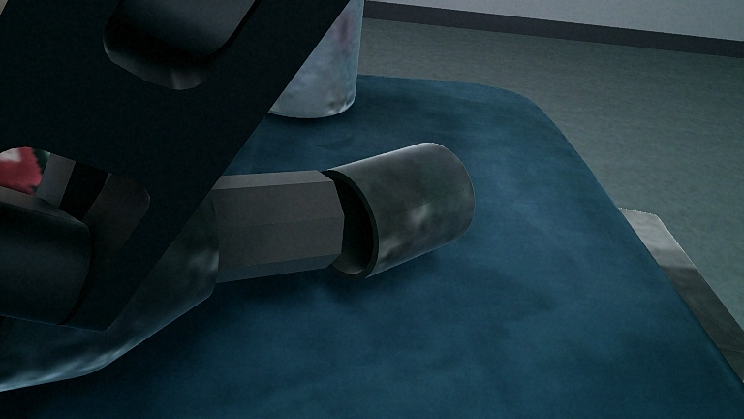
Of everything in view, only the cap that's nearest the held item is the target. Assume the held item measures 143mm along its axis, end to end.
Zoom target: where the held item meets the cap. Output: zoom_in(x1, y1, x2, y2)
zoom_in(160, 0, 490, 330)
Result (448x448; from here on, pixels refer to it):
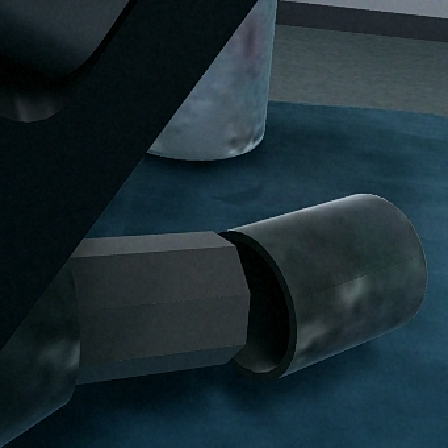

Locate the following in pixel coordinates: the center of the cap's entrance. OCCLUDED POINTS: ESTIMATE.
x=244, y=307

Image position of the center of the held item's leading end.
x=219, y=297

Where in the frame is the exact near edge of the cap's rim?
x=284, y=294

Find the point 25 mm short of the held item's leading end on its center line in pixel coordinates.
x=75, y=311

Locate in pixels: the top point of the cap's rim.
x=222, y=242

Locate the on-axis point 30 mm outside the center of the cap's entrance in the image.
x=94, y=359

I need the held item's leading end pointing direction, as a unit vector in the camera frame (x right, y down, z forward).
[0.86, -0.08, 0.50]

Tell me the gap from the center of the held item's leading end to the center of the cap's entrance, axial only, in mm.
5.5 mm

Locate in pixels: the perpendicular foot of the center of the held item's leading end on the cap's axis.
x=219, y=316

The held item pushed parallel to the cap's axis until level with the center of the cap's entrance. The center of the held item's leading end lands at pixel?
x=244, y=288

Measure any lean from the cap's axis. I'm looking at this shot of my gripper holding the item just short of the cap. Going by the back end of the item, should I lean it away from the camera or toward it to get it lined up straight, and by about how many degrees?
Toward the camera, 7°

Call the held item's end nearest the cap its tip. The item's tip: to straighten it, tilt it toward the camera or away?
Away, by 7°.

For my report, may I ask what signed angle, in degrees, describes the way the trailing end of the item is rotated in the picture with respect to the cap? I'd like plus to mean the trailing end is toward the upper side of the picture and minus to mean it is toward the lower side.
+11°

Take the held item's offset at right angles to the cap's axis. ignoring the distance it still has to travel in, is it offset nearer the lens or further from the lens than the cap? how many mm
nearer the lens, 1.9 mm

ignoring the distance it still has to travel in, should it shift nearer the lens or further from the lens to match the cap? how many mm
further from the lens, 1.9 mm
